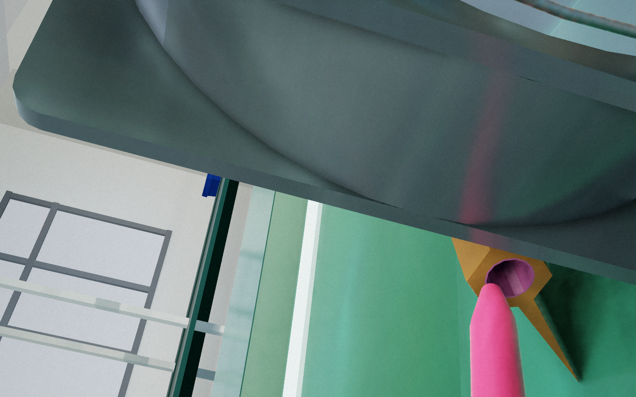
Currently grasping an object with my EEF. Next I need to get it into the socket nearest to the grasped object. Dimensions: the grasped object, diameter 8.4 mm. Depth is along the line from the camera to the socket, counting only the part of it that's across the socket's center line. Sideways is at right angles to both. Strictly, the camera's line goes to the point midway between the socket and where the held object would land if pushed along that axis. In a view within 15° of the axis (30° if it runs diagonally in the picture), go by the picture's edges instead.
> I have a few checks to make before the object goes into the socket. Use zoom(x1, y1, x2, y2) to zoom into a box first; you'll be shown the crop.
zoom(370, 157, 610, 397)
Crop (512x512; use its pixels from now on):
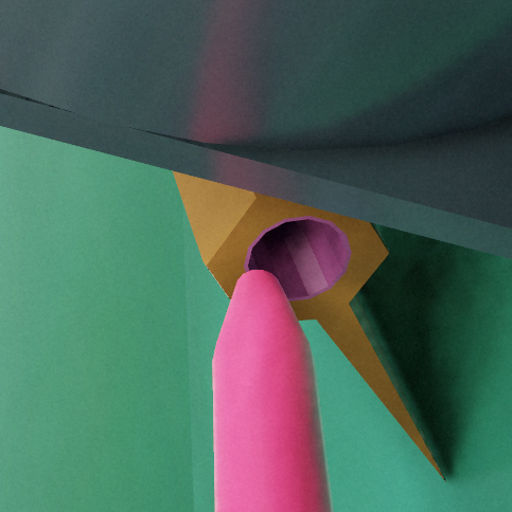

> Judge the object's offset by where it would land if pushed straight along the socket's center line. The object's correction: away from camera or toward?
Away from the camera.

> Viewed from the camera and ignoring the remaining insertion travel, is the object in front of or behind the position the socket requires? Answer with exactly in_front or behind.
in_front

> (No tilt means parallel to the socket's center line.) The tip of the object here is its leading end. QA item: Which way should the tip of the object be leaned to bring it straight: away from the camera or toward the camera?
The tip should be leaned 9° toward the camera.

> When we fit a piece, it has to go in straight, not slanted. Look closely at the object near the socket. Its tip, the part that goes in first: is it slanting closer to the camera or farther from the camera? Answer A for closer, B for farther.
B

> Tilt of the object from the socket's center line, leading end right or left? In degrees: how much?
9° right

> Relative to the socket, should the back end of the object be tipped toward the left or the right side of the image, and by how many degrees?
Toward the right side, 9 degrees

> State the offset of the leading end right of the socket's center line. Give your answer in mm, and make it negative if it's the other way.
-4.3

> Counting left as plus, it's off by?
4.3 mm
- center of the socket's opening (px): [297, 259]
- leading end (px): [258, 287]
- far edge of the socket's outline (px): [311, 294]
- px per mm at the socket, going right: 10.8
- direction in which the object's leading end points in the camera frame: [0.19, -0.42, 0.89]
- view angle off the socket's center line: 40°
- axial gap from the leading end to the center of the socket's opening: 5.3 mm
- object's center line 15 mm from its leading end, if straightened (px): [301, 400]
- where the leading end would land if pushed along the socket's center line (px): [244, 253]
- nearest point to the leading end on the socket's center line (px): [312, 294]
